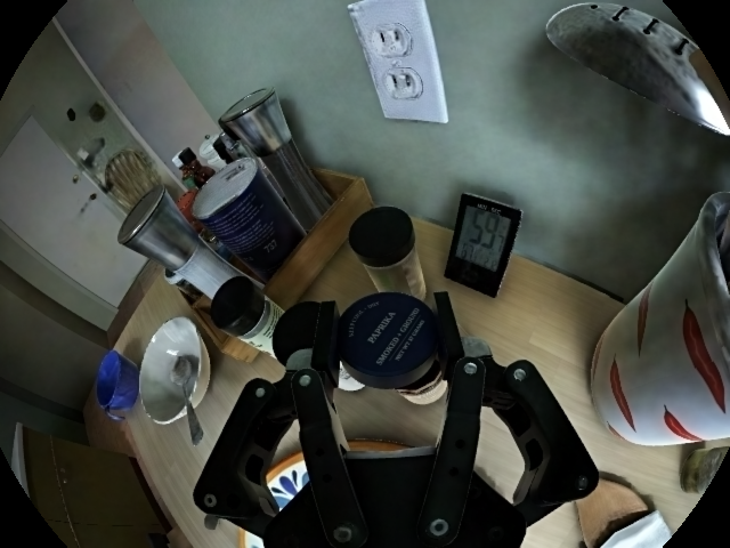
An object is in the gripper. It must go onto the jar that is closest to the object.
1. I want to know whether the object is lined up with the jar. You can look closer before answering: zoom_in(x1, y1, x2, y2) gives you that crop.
zoom_in(310, 260, 510, 460)
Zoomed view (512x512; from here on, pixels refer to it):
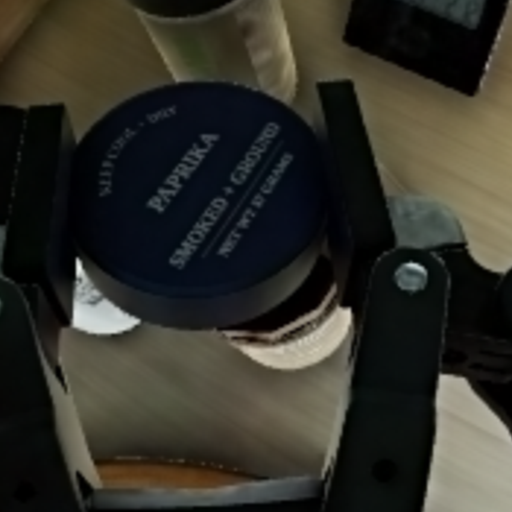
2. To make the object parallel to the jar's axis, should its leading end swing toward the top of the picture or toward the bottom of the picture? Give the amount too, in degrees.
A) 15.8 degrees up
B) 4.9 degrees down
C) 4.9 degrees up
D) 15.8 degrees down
A
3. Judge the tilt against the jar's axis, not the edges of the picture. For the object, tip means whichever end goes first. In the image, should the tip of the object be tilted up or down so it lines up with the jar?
up
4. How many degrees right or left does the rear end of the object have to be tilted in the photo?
9.5° left.
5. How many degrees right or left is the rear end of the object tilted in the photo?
9.5° right.
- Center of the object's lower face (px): [198, 215]
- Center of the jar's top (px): [252, 239]
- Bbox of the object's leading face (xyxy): [73, 120, 325, 330]
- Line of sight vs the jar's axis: 17.3 degrees
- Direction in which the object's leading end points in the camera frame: [0.12, 0.74, 0.66]
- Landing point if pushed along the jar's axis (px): [222, 245]
